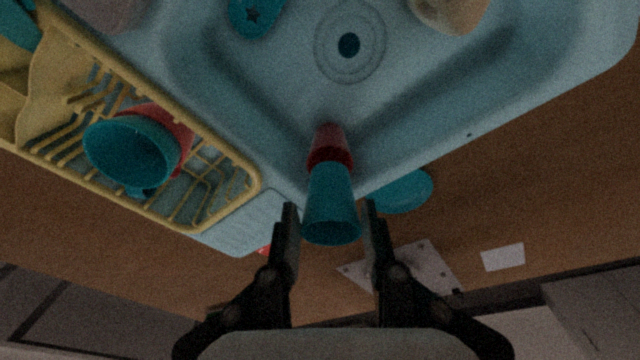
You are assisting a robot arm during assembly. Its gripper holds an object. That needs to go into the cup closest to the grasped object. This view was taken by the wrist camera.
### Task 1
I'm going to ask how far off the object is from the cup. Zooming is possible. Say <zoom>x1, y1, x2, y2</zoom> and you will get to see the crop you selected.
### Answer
<zoom>260, 140, 410, 290</zoom>
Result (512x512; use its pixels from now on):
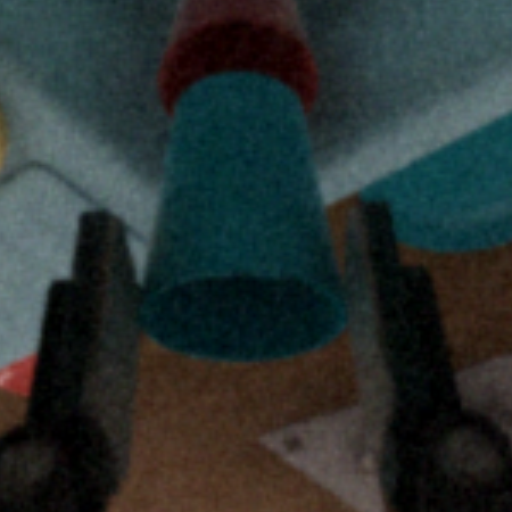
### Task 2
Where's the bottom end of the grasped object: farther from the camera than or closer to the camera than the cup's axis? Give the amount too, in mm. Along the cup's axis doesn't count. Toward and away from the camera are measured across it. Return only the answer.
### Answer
closer, 2.5 mm
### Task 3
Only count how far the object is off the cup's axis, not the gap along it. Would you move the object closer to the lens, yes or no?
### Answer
No
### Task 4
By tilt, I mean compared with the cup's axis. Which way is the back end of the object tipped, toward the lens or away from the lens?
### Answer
Away from the lens
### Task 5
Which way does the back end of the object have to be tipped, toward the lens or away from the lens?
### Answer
Toward the lens
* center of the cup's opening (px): (237, 86)
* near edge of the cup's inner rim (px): (236, 22)
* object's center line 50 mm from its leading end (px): (241, 306)
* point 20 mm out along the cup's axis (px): (238, 137)
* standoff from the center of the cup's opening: 14.6 mm
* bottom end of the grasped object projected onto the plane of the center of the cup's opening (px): (237, 79)
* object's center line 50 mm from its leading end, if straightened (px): (240, 282)
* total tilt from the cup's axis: 10.3°
